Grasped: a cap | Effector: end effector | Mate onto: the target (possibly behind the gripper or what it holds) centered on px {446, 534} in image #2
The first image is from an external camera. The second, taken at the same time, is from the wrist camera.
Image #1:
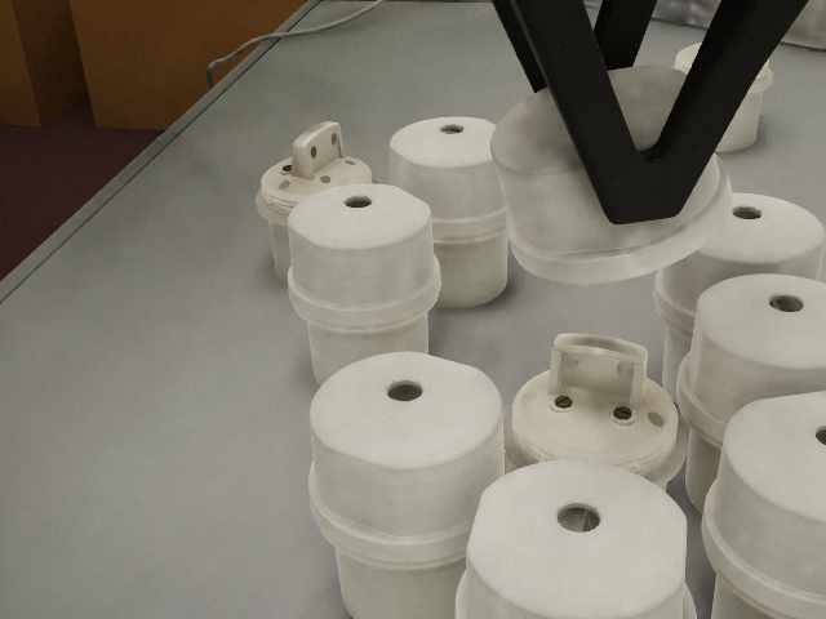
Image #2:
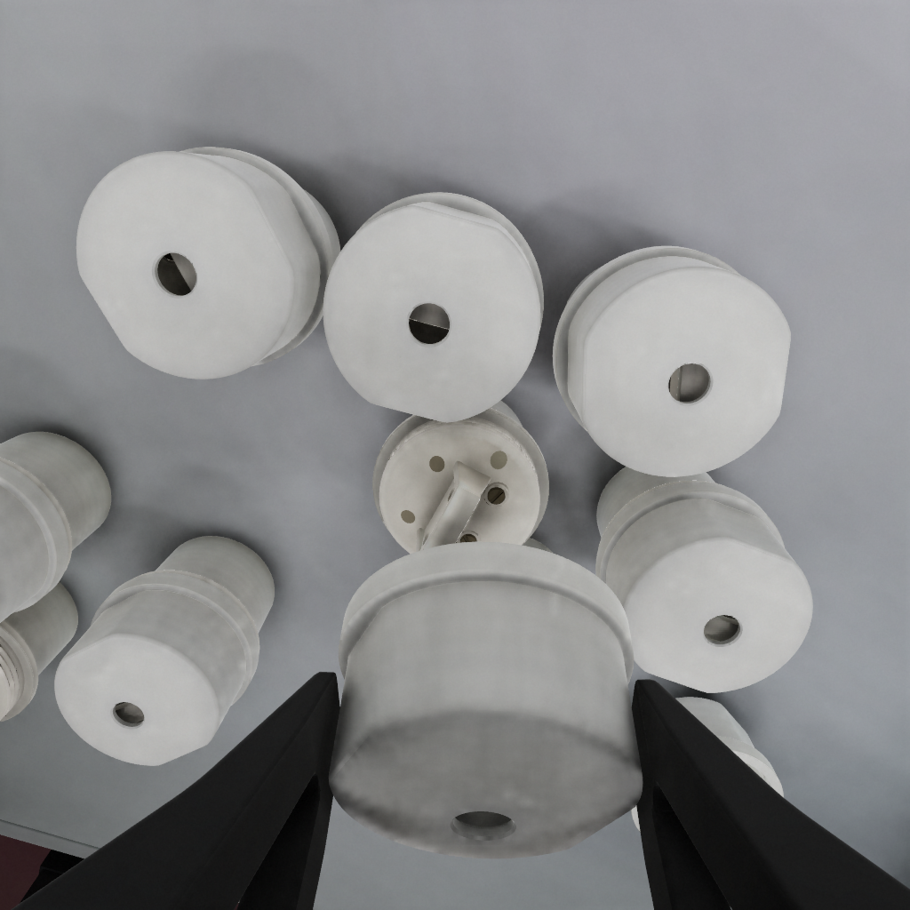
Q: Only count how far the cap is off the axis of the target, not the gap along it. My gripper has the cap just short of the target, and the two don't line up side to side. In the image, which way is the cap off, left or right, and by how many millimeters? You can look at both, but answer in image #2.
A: Right, 9.3 mm

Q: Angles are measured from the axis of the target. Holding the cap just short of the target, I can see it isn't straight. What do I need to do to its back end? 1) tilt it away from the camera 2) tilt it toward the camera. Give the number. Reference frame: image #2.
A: 2

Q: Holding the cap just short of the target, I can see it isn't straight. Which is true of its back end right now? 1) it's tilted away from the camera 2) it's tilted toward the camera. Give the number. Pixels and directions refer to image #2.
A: 1

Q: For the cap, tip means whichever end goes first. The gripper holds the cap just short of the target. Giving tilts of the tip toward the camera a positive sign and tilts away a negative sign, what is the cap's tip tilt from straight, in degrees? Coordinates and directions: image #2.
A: +16°

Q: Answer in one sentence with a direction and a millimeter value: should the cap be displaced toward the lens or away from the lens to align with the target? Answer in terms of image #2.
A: It should be displaced 0.6 mm away from the lens.

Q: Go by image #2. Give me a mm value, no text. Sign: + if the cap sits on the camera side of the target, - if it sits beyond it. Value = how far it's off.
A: 0.6
